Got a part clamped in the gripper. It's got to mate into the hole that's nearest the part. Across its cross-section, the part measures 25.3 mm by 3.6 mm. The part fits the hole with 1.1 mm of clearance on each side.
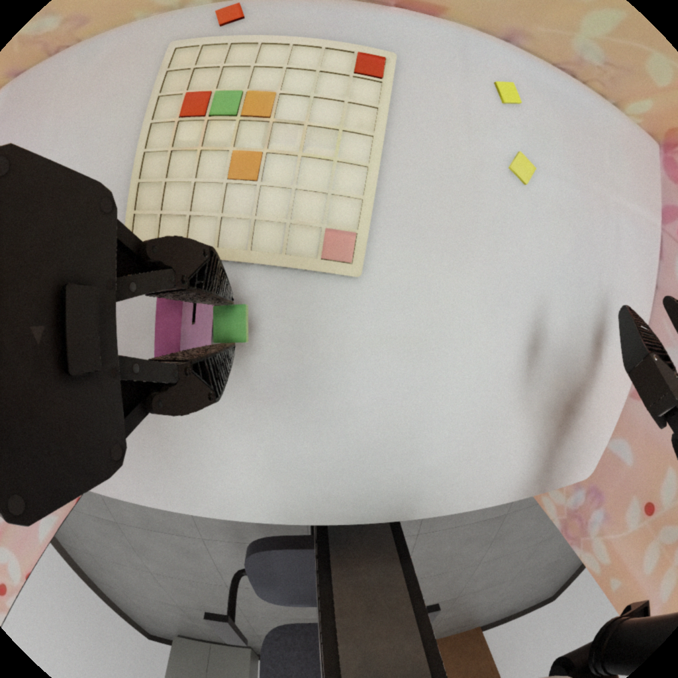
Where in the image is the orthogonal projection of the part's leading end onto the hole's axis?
[217, 306]

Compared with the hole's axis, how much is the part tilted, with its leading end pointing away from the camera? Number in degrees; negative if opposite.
+14

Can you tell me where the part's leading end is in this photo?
[214, 324]

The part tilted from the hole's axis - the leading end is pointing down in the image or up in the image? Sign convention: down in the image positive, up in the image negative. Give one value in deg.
+9

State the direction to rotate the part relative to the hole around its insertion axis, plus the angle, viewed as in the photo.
counterclockwise, 8°

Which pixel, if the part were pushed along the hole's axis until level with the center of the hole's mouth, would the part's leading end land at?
[191, 321]

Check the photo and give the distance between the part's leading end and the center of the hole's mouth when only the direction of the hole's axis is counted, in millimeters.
17.3

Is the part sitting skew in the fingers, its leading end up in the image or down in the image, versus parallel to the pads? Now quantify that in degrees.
0 degrees

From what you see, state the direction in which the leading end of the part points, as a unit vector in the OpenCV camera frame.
[-0.99, 0.02, 0.12]

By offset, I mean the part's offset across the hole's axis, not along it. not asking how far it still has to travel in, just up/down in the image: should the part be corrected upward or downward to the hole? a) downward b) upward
b

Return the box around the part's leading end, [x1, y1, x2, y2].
[213, 306, 216, 342]

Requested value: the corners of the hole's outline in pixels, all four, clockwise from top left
[195, 284], [198, 284], [194, 322], [192, 323]
